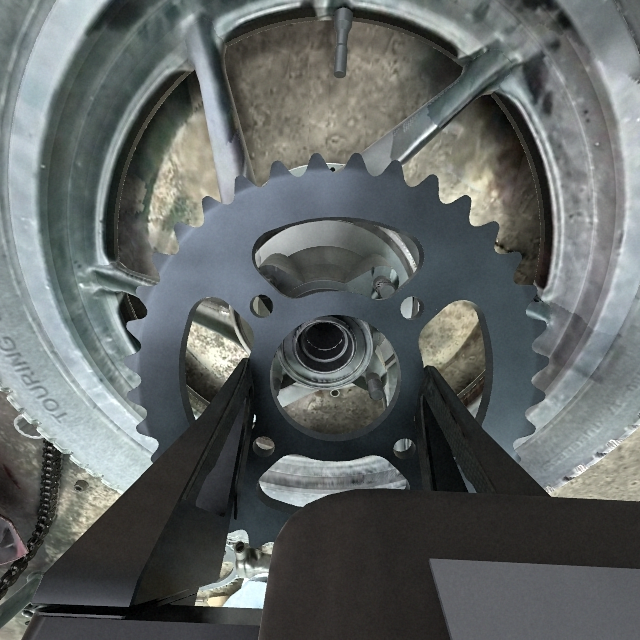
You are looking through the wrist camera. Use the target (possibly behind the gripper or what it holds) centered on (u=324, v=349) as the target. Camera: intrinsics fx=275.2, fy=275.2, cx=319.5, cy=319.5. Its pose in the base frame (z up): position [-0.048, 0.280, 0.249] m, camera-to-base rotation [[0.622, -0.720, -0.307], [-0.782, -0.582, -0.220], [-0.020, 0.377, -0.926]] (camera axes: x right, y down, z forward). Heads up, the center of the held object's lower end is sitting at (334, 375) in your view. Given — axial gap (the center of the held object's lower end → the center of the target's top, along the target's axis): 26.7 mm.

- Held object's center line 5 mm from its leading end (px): (335, 379)
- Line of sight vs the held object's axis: 19 degrees
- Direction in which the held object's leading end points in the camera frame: [0.01, -0.13, 0.99]
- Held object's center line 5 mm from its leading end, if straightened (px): (335, 381)
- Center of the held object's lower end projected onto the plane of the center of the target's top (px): (333, 348)
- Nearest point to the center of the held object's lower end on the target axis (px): (324, 376)
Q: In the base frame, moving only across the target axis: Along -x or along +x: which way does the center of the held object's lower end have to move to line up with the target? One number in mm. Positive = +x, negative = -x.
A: -3.5
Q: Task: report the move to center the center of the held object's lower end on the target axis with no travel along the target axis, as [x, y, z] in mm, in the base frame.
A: [-3.5, 3.7, 0.0]
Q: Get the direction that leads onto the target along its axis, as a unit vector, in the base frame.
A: [0.00, 0.00, -1.00]
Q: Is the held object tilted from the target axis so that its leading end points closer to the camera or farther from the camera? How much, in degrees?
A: Farther, 15 degrees
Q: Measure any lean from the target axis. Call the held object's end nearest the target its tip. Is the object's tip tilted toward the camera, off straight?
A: No.
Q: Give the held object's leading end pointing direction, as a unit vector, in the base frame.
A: [-0.21, -0.15, -0.97]
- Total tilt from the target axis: 15 degrees
